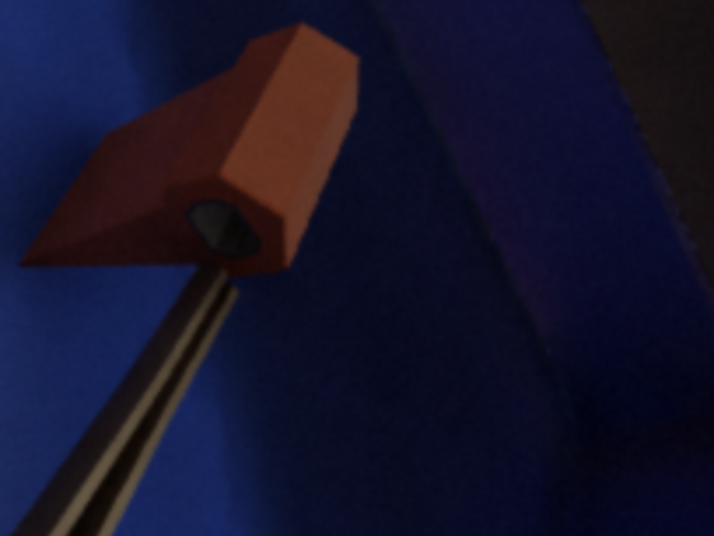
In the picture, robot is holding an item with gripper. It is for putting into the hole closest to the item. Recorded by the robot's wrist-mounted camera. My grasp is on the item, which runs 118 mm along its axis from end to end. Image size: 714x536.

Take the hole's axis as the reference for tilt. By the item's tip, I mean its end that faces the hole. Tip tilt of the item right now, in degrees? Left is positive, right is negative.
-4°

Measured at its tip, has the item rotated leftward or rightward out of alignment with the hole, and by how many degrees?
Rightward, 4°

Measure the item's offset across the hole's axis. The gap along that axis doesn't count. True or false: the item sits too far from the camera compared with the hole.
True

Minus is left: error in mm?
2.2 mm
